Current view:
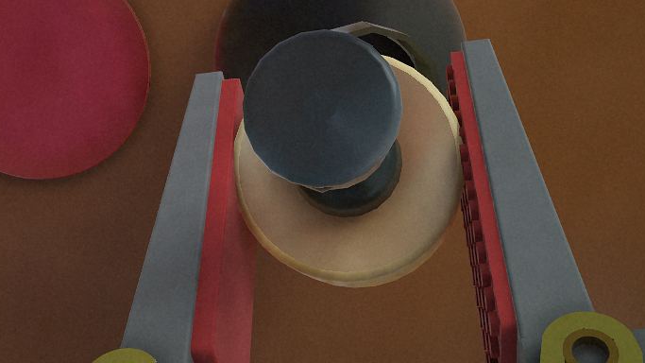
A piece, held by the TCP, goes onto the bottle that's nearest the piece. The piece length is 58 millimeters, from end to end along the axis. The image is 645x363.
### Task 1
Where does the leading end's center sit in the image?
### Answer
x=356, y=184
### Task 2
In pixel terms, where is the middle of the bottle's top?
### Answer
x=371, y=99
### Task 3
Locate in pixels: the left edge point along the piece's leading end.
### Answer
x=255, y=188
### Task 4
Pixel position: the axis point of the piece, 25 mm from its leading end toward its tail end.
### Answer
x=344, y=158
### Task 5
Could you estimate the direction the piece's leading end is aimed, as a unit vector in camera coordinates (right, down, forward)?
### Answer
[0.14, 0.19, 0.97]
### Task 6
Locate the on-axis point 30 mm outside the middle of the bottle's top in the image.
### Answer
x=393, y=122
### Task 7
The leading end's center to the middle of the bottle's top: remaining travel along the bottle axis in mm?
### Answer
Can't tell exactly from nearly end-on: about 25 to 45 mm. A side view would help.
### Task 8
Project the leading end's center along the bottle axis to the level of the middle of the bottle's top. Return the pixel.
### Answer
x=337, y=145
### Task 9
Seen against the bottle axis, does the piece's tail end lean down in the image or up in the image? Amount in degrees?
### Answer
23.0 degrees up
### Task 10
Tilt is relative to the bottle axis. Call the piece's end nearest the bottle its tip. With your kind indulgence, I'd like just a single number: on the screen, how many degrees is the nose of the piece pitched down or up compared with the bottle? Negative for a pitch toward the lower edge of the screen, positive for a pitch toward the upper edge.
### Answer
-23.0°
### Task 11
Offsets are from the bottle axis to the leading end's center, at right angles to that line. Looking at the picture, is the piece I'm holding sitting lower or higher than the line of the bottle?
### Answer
lower
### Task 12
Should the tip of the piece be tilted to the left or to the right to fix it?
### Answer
The tip should be tilted to the left.
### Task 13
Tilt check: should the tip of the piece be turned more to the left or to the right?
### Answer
left
